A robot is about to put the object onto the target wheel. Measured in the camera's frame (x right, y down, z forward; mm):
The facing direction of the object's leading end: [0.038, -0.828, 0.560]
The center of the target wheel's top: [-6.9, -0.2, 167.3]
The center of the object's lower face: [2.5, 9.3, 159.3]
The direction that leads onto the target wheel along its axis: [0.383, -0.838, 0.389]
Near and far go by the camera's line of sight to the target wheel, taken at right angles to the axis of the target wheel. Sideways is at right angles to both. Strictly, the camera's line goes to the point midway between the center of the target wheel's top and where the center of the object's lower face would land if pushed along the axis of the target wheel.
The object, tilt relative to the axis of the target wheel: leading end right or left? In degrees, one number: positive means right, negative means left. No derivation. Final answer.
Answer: -18.0

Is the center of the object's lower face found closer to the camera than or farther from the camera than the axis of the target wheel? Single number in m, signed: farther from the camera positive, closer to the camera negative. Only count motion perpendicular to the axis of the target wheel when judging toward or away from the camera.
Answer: -0.0055

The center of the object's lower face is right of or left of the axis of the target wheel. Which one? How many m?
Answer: Right, 0.0125 m

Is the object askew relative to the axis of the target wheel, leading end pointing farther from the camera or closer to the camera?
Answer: Farther
